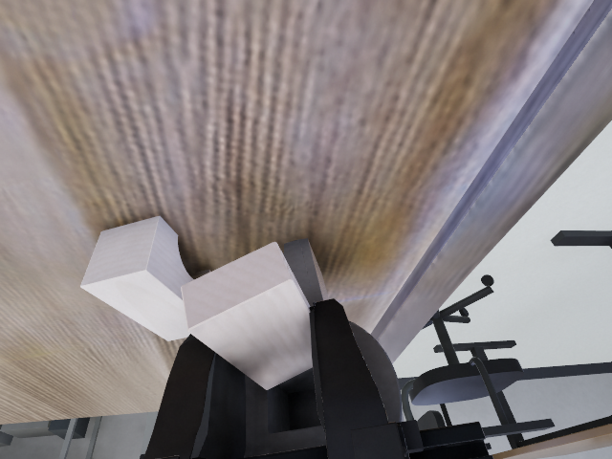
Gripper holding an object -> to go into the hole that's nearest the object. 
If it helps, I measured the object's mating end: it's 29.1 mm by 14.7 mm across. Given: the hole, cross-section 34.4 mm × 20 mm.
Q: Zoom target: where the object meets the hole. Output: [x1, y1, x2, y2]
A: [170, 239, 390, 459]
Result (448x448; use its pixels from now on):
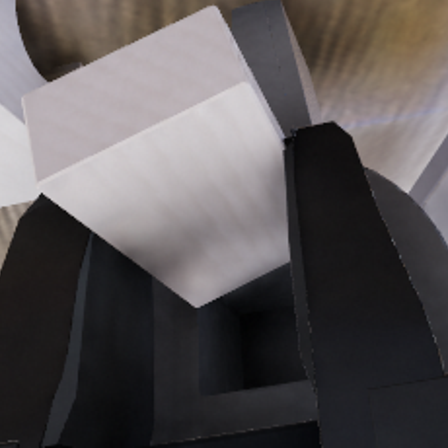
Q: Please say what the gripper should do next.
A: Roll the object 16° clockwise, as seen from its tail end. Shift the object 6.4 mm right and 14.3 mm down in the image. Then slide it straight in.
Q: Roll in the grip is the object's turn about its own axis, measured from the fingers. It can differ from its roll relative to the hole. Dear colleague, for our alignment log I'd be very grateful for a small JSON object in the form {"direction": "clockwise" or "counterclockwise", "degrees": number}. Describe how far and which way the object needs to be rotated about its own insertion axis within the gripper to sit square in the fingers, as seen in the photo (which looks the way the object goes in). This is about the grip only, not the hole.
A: {"direction": "clockwise", "degrees": 16}
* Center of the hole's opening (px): (287, 319)
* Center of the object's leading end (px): (252, 239)
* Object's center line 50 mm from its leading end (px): (159, 123)
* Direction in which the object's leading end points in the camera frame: [0.24, 0.61, 0.76]
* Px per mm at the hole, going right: 5.3
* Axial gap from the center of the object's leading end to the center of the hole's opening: 2.0 mm
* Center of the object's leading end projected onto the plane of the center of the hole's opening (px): (255, 242)
